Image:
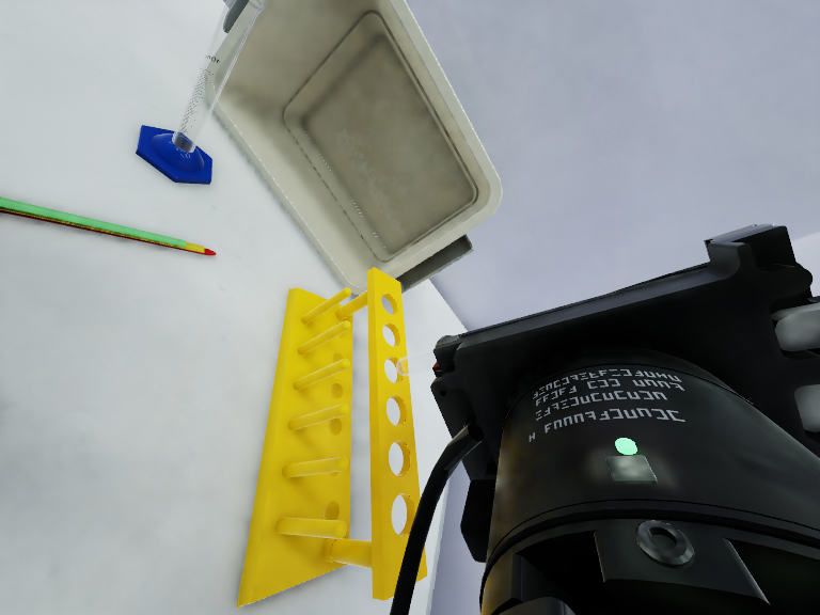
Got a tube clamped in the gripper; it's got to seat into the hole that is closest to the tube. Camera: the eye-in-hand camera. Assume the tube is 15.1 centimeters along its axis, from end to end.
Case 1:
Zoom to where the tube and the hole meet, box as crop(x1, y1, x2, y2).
crop(350, 320, 460, 430)
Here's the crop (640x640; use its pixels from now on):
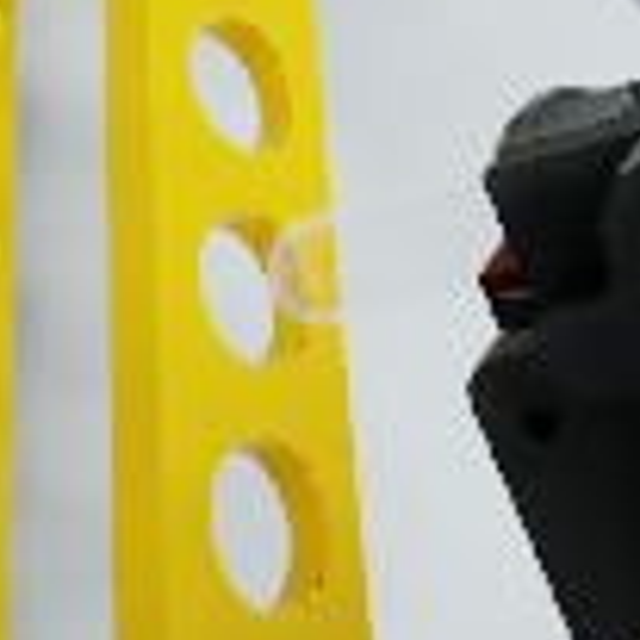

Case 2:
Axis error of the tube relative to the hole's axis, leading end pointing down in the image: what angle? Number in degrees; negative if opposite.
-5

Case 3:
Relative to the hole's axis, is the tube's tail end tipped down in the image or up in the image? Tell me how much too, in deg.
Down, 5°

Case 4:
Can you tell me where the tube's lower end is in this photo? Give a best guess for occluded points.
[277, 280]

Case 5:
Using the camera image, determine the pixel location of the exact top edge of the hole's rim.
[231, 212]

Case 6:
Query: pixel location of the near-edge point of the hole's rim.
[207, 305]

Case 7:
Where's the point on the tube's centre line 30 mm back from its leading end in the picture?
[460, 235]

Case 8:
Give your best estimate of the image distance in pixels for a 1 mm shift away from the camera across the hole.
4.6

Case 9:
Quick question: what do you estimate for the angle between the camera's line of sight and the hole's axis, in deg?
50°

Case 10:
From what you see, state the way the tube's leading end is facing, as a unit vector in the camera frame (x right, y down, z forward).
[-0.83, 0.31, 0.47]

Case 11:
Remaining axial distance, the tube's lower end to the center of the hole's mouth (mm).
3.8 mm

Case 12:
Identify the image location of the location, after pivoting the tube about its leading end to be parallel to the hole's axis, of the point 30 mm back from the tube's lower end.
[444, 218]

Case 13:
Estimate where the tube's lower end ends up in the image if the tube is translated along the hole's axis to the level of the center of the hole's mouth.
[258, 287]
